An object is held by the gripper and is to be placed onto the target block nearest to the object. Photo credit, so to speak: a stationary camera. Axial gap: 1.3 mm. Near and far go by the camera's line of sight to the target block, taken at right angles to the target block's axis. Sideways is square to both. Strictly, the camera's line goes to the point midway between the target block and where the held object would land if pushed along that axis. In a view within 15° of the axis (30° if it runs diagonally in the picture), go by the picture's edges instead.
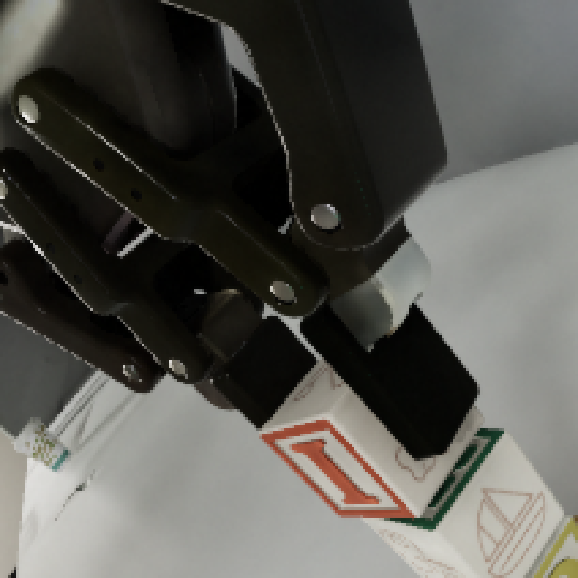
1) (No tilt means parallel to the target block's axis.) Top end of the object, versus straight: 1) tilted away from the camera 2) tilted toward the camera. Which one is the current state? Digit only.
1

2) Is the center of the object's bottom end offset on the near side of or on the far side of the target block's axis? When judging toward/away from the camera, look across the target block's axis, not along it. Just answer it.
Far side

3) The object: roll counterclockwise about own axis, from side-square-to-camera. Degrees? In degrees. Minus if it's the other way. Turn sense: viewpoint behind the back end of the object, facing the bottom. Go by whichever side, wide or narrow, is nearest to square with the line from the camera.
+31

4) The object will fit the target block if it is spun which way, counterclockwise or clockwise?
clockwise

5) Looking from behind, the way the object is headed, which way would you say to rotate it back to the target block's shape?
Clockwise.

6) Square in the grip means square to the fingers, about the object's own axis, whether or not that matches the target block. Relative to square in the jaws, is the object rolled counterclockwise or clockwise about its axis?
Clockwise
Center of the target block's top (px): [428, 471]
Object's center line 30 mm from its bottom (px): [329, 376]
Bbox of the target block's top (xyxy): [354, 422, 509, 533]
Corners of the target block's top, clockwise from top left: [424, 422], [509, 426], [432, 533], [354, 514]
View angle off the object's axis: 64°
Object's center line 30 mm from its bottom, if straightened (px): [328, 379]
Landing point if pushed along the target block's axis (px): [414, 474]
